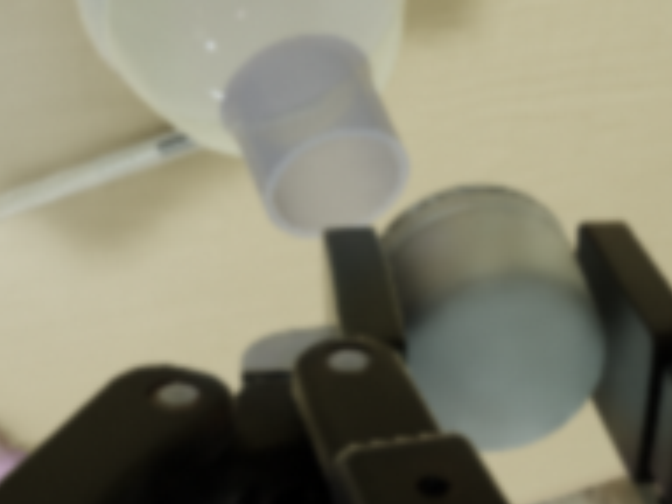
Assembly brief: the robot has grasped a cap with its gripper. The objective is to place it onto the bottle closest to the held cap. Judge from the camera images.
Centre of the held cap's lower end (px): (468, 277)
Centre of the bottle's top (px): (338, 185)
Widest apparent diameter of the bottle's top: 153 px
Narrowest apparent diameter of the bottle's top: 101 px
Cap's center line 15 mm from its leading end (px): (486, 330)
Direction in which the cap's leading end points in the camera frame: [-0.07, -0.43, 0.90]
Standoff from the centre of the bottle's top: 26 mm
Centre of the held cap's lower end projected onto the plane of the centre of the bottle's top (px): (407, 157)
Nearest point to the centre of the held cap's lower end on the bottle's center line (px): (393, 309)

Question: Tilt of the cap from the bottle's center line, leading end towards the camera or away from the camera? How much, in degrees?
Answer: 25° away

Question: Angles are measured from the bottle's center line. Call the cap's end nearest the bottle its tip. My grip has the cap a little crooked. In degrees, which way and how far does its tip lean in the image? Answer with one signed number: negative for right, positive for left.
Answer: -5°

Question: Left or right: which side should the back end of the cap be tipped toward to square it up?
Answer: Right
